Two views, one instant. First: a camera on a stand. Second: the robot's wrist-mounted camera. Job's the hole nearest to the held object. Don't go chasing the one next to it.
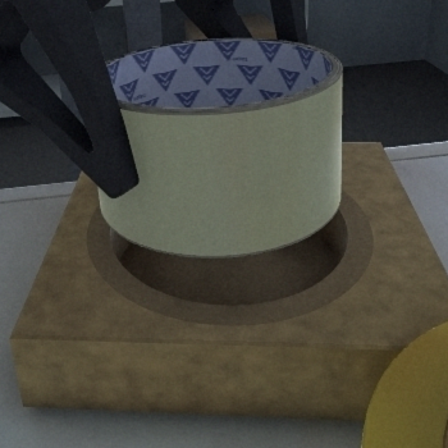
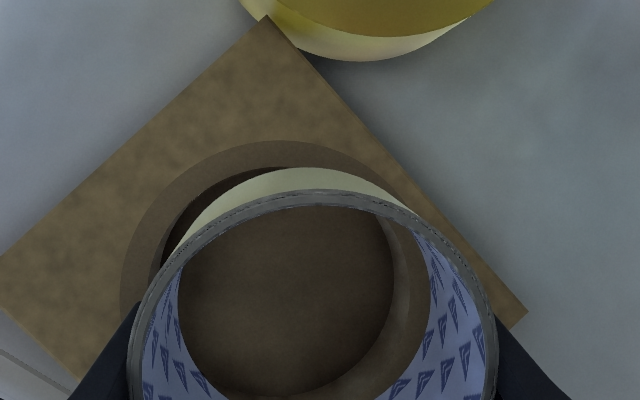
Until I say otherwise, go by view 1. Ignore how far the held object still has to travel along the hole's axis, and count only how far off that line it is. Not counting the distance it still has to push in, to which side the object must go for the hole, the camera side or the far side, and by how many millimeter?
To the far side, 6.5 mm.

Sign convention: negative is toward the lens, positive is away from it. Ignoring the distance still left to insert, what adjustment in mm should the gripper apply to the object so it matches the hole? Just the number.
6.5

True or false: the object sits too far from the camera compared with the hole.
False

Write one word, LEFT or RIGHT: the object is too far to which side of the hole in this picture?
LEFT

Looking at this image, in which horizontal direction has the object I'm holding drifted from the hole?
To the left.

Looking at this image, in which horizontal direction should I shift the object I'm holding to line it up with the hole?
To the right.

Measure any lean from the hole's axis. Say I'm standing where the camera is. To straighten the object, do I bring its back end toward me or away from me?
Toward

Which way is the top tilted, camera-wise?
Away from the camera.

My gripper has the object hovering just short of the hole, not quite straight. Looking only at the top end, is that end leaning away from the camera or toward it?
Away from the camera.

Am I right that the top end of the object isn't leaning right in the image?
Yes
